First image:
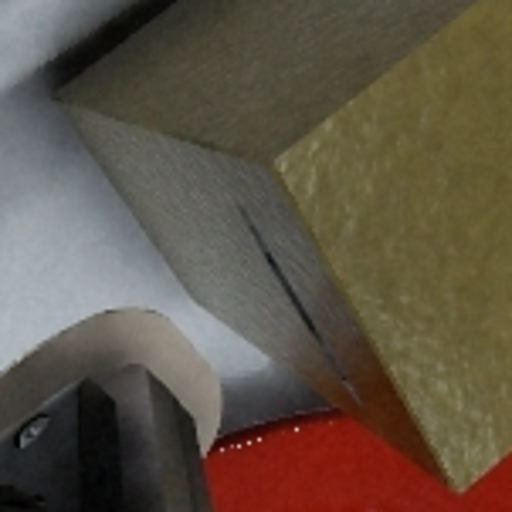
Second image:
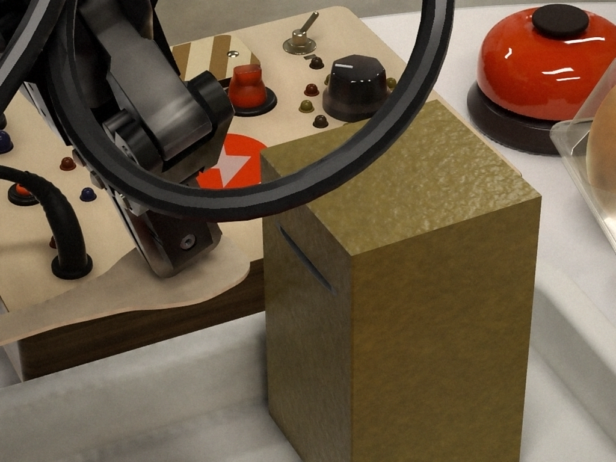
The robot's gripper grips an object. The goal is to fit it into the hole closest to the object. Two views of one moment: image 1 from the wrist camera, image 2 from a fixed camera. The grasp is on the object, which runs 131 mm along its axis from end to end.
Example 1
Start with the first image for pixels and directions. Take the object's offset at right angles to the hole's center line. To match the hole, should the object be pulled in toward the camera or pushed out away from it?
Pushed out
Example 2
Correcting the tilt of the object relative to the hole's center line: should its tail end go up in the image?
yes
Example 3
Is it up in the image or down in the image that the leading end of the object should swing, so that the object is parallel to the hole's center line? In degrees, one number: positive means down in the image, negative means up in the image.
4
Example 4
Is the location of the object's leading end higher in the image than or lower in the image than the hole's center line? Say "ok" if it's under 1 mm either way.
higher
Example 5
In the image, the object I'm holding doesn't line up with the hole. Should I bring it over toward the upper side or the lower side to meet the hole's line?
lower
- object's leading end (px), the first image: (193, 346)
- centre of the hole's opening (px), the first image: (302, 312)
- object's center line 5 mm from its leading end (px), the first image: (166, 371)
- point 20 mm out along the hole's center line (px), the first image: (196, 398)
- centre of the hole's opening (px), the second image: (305, 260)
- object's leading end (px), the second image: (240, 250)
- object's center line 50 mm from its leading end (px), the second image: (77, 302)
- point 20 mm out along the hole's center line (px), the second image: (241, 280)
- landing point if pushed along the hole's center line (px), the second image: (291, 235)
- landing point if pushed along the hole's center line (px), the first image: (285, 272)
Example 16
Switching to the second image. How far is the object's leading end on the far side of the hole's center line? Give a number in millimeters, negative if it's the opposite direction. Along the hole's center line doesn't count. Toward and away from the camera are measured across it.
4.6
